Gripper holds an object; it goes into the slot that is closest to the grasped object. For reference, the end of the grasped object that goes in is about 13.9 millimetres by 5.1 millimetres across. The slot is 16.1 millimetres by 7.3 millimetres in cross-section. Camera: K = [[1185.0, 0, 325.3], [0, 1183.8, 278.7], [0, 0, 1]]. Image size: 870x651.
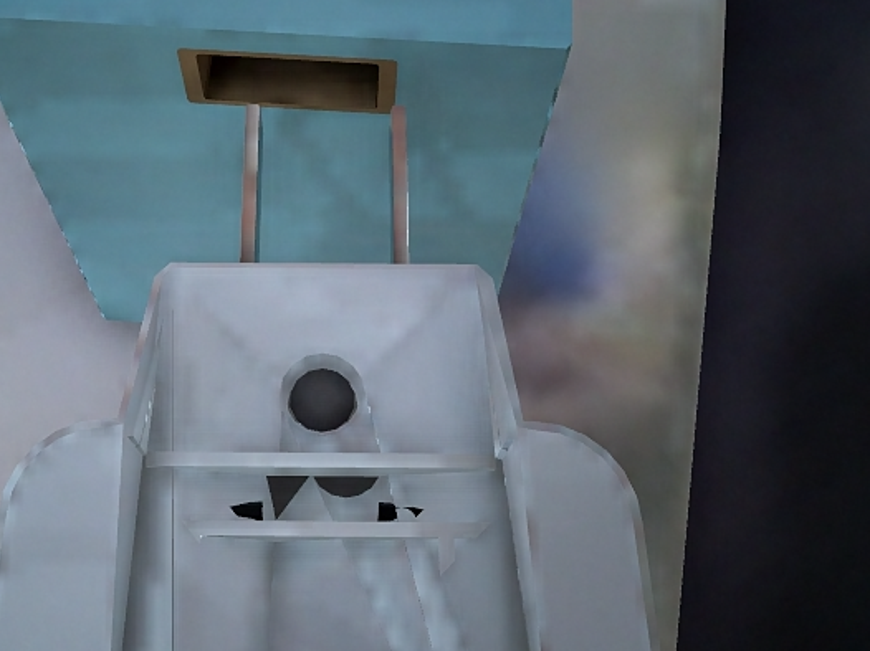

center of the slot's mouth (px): [288, 82]
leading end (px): [325, 117]
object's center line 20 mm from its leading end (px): [323, 332]
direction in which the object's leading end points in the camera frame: [0.01, -0.93, 0.36]
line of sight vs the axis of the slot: 56°
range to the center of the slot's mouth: 10.8 cm
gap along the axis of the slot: 3.7 mm
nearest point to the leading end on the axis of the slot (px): [285, 117]
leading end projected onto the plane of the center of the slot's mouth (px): [329, 83]
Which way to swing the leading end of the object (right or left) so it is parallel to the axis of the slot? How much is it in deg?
4° right
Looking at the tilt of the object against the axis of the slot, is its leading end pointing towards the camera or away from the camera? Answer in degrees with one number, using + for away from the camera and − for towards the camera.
-3
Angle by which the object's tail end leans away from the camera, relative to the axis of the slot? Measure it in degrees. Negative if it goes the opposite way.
3
